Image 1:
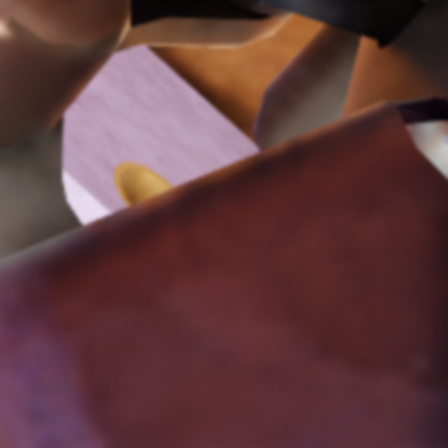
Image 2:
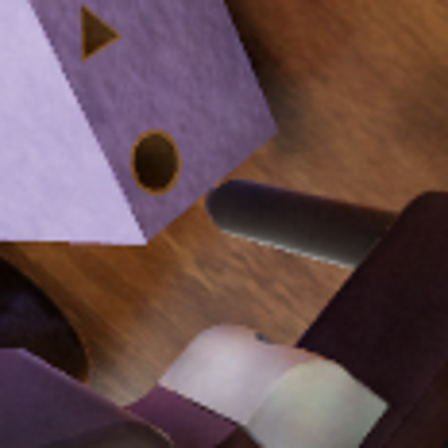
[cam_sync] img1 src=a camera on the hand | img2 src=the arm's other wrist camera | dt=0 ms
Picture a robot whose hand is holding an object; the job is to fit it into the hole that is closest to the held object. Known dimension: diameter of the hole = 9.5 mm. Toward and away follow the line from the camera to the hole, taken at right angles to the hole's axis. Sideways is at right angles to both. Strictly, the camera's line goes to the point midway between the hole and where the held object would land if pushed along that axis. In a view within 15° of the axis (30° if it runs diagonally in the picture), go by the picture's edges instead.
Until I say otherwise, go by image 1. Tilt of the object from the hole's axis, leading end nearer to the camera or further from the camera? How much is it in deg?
15° further
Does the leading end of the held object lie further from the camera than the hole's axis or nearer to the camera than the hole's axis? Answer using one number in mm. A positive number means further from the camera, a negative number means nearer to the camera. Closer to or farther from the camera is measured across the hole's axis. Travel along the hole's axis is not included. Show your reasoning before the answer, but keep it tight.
Image 1: leading end at (273, 142), hole at (155, 201)
Image 2: leading end at (219, 203), hole at (155, 162)
Let g be the gap along the axis, d the offset away from image 1's camera, and s the offset to the right in image 1
s ≈ 5.2 mm
In image 1 it looks 12.8 mm out along the axis: 0.89 g + 0.45 d - 0.01 s = 12.8
In image 2 it looks 6.8 mm across the axis (down is positive): -0.44 d + 0.9 s = 6.8
Solving: g = 16.9 mm, d = -4.8 mm
Answer: -4.8
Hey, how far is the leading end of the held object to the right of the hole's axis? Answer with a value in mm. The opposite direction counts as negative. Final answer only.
5.2
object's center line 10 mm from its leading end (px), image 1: (325, 85)
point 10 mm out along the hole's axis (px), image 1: (210, 138)
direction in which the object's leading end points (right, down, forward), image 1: [-0.51, 0.69, 0.52]
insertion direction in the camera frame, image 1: [-0.60, 0.75, 0.28]
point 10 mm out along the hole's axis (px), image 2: (196, 160)
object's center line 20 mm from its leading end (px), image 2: (292, 220)
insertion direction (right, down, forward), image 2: [-0.73, 0.02, 0.69]
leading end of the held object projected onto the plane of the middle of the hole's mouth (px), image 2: (148, 203)
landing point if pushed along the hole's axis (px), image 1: (176, 250)
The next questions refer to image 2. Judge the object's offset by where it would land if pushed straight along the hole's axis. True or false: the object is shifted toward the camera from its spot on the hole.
True
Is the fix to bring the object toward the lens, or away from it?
Away from the lens, 1.8 mm.
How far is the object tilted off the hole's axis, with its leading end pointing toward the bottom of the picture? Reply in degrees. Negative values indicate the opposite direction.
-7
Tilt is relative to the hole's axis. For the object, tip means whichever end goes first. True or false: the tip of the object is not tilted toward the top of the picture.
False
